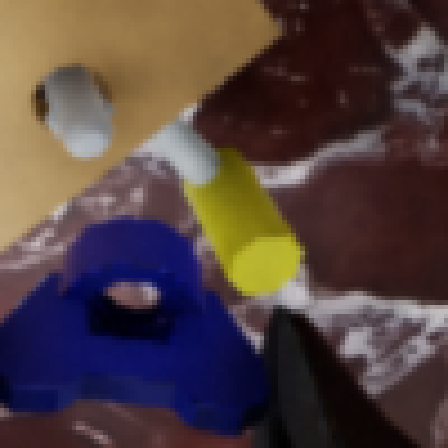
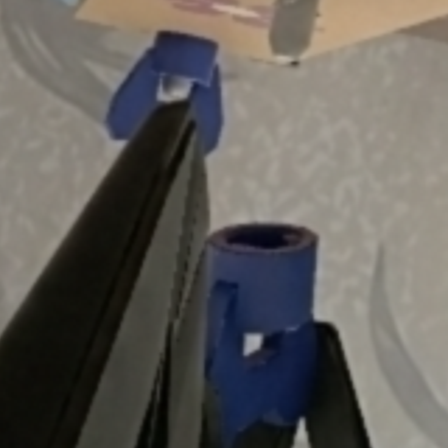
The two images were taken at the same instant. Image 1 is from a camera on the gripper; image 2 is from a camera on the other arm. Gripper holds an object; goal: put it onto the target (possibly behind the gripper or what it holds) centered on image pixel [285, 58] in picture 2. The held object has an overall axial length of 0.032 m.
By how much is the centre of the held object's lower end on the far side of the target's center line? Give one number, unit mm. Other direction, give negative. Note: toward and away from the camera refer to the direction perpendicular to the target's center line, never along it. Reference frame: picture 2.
-2.3
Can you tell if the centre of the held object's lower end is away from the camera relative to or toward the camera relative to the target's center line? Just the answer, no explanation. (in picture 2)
toward
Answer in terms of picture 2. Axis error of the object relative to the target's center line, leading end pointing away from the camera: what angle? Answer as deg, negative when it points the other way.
-13.0
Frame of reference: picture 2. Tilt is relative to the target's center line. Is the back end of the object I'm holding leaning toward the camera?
No.
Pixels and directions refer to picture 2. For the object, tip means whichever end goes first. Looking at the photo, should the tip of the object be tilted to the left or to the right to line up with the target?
To the right.
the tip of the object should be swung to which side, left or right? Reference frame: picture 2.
right
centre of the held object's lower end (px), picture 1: [131, 271]
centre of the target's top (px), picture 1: [92, 144]
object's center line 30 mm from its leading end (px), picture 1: [126, 404]
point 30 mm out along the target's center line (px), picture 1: [135, 249]
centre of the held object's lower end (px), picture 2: [264, 235]
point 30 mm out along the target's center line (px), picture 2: [245, 233]
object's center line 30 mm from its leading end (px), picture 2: [245, 435]
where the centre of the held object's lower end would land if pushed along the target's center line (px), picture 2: [302, 60]
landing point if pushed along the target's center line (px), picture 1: [89, 165]
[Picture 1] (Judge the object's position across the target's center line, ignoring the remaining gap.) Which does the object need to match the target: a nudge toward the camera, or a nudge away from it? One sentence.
It needs a nudge toward the camera.
